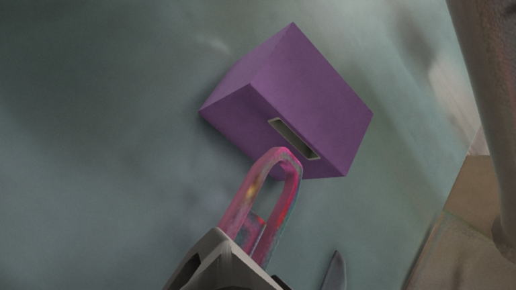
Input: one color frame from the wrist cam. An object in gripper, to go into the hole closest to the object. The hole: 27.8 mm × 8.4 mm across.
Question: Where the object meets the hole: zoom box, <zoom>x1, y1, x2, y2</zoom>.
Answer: <zoom>200, 50, 400, 250</zoom>
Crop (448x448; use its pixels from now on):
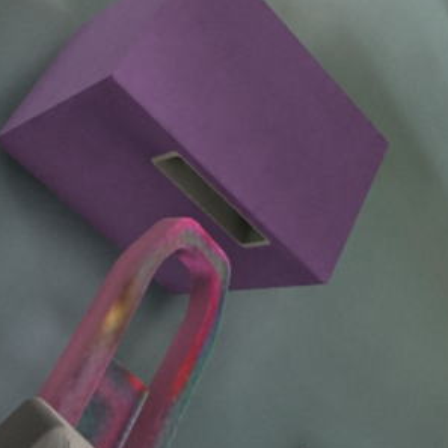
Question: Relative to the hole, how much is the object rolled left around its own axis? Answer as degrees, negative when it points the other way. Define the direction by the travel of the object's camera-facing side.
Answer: -10
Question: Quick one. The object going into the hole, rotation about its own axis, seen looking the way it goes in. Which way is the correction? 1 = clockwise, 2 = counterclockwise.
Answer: 2
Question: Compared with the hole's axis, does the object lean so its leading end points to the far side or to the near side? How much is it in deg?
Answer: far side, 1 degree
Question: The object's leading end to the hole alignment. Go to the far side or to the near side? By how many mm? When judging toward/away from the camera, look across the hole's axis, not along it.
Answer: far side, 3.4 mm
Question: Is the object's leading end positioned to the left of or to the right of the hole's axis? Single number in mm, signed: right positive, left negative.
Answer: 1.5
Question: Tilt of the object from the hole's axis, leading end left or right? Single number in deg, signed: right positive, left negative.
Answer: -2
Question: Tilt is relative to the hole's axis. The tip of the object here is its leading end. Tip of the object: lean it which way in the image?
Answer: Right
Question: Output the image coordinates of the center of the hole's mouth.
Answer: (211, 202)
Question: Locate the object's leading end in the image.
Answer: (199, 238)
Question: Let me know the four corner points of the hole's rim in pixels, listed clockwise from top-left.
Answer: (154, 163), (178, 155), (267, 240), (240, 244)
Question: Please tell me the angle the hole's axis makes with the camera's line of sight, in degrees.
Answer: 61 degrees
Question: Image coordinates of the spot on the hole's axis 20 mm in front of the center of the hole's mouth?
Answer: (168, 279)
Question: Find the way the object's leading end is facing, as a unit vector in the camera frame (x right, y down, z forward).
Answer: [0.45, -0.78, 0.44]
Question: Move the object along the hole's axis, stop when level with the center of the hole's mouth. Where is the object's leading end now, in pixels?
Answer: (221, 198)
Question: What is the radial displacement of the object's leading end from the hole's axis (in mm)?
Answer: 3.7 mm
